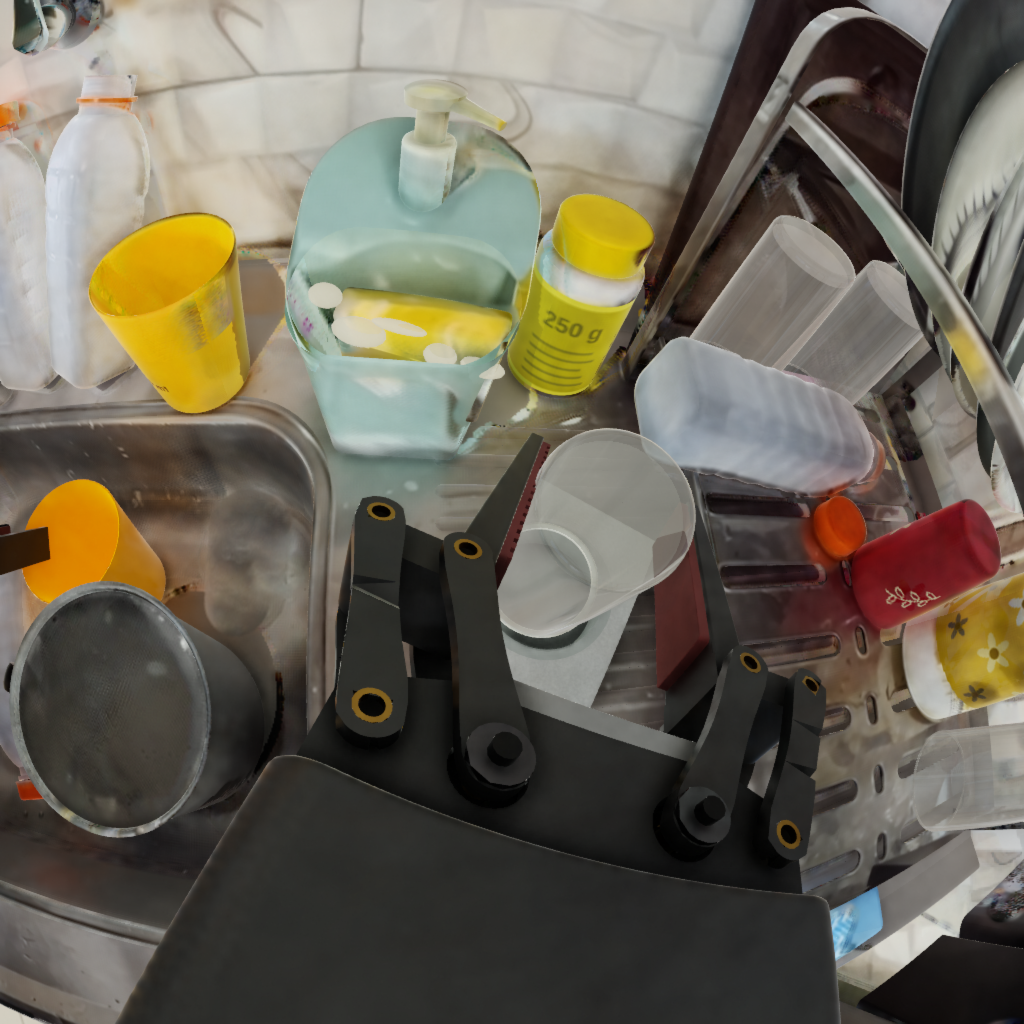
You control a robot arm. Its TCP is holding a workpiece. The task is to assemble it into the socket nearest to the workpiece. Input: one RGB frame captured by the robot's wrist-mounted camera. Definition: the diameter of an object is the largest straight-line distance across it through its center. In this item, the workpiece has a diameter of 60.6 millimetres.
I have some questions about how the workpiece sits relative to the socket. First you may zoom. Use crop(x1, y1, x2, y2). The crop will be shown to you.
crop(390, 370, 730, 710)
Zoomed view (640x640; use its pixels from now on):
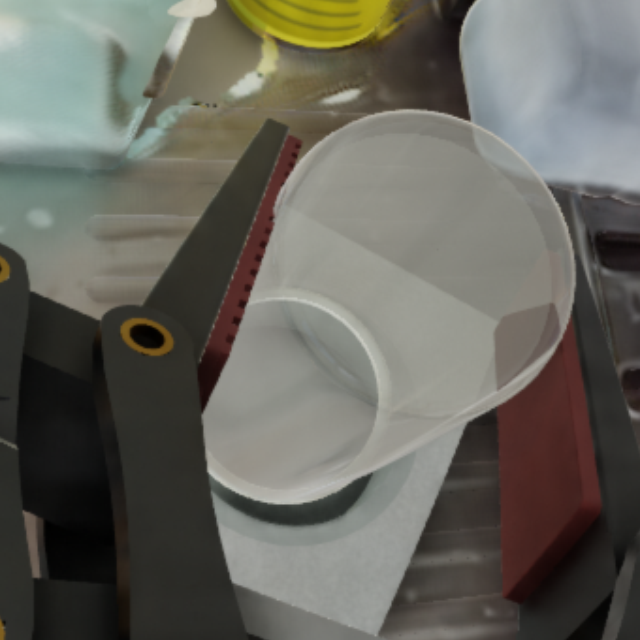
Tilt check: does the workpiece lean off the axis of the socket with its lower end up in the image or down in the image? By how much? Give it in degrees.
Up, 7.1°
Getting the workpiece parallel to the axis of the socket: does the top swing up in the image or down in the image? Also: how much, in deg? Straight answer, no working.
Up, 7.1°
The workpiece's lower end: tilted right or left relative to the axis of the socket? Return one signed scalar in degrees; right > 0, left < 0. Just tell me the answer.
3.6
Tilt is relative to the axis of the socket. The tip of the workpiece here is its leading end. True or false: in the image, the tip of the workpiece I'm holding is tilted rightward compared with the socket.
True
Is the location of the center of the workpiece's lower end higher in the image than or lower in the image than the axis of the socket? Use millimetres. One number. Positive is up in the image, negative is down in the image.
3
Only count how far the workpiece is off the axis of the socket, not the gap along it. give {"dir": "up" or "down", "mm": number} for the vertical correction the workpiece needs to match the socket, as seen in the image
{"dir": "down", "mm": 3}
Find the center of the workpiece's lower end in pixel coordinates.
[283, 394]
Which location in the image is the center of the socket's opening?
[291, 410]
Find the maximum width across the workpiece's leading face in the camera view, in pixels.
218 px
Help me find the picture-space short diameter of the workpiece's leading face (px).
210 px
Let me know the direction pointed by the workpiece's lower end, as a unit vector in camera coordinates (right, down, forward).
[-0.13, 0.29, 0.95]
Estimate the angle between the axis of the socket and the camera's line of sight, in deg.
21.6°
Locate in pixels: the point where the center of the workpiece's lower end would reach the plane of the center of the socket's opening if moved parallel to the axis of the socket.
[279, 399]
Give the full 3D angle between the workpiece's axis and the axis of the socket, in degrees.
8.0°
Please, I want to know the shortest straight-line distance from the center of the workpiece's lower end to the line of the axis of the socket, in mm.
5 mm
